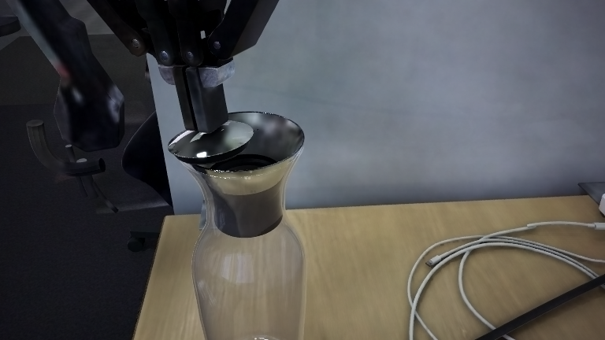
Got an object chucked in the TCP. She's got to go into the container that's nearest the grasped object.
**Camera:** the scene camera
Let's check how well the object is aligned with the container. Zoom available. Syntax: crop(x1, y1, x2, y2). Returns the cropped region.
crop(30, 20, 320, 310)
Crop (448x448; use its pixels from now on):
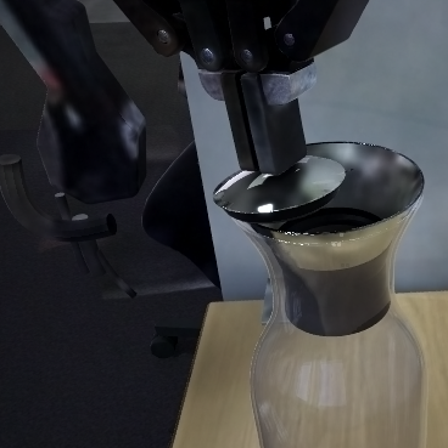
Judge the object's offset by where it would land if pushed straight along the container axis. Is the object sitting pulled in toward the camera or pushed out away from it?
Pulled in toward the camera, 19.9 mm.
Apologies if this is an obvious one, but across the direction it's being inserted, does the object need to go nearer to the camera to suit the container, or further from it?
further
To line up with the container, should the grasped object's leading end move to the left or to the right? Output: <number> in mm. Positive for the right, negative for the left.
+17.5
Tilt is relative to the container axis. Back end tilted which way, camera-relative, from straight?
Away from the camera.
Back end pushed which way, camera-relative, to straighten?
Toward the camera.
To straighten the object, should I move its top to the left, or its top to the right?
Top to the right
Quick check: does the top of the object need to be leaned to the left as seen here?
No.
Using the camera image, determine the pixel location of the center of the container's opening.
(326, 183)
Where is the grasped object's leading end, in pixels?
(283, 199)
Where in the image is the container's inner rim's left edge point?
(229, 191)
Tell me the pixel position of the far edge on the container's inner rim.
(320, 143)
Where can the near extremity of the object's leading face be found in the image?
(283, 223)
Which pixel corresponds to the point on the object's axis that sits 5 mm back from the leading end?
(280, 187)
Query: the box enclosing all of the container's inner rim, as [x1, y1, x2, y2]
[230, 143, 418, 232]
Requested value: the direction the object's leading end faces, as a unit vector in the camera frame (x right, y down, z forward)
[0.12, 0.88, 0.46]
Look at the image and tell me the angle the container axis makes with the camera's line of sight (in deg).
61.6
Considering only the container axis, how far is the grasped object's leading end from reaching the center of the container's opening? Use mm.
5.4 mm
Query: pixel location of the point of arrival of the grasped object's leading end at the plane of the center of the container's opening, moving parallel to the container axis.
(284, 211)
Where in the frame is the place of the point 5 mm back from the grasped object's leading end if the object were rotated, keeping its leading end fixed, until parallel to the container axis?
(282, 188)
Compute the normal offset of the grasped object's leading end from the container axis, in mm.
26.5
